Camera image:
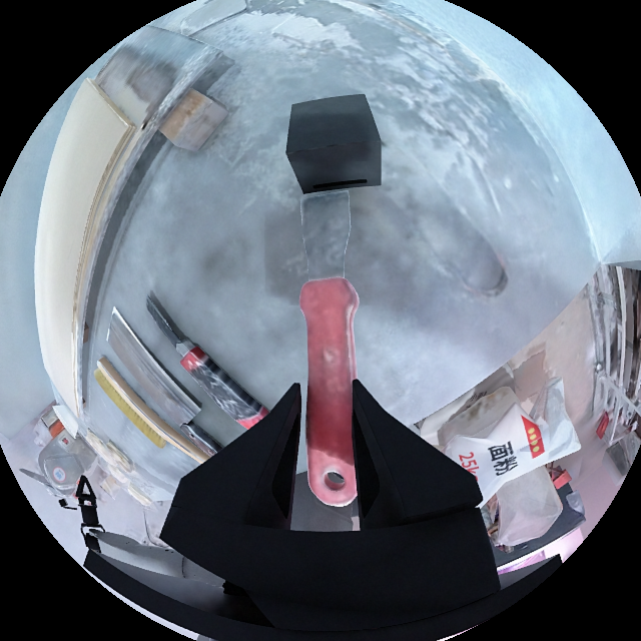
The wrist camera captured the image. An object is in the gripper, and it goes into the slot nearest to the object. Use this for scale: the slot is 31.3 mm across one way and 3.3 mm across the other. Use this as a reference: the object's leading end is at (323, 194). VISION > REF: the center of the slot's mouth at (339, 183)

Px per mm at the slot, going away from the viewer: 1.1
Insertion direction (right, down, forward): [-0.02, -0.98, 0.19]
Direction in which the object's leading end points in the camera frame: [-0.03, -0.99, 0.15]
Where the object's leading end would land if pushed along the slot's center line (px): (323, 190)
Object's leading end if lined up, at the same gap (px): (340, 187)
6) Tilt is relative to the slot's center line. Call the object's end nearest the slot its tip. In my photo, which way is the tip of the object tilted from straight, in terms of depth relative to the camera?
Toward the camera
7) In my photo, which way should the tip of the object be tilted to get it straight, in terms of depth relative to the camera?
Away from the camera
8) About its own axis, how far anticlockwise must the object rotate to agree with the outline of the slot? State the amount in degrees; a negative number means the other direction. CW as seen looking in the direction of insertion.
-6
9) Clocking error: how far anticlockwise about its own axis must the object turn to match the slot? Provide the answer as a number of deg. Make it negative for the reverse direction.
-6
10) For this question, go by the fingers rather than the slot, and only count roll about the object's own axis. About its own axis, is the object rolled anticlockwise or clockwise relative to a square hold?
Anticlockwise
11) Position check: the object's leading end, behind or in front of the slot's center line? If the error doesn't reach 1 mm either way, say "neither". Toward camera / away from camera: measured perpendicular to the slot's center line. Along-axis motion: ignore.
Behind
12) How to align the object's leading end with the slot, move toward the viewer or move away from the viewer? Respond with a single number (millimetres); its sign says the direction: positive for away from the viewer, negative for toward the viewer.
-5.8
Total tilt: 3°
